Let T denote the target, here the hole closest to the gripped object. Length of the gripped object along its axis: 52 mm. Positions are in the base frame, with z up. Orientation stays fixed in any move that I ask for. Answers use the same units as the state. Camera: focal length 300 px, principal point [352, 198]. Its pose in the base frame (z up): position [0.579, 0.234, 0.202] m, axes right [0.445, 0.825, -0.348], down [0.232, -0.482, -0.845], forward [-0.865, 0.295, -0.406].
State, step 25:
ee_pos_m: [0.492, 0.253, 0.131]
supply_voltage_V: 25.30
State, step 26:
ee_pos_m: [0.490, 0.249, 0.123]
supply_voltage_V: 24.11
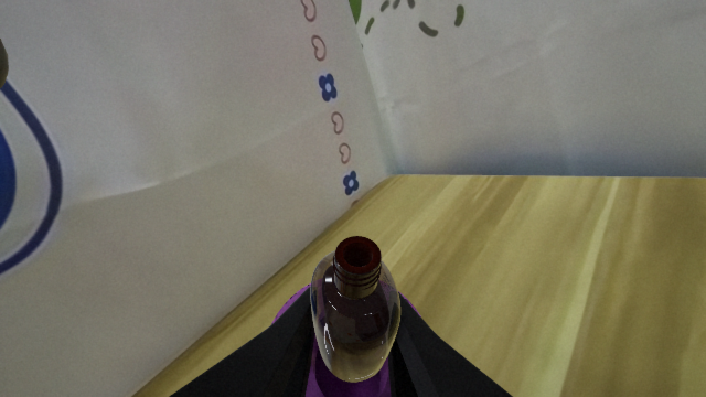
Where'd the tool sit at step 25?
[0.492, 0.253, 0.131]
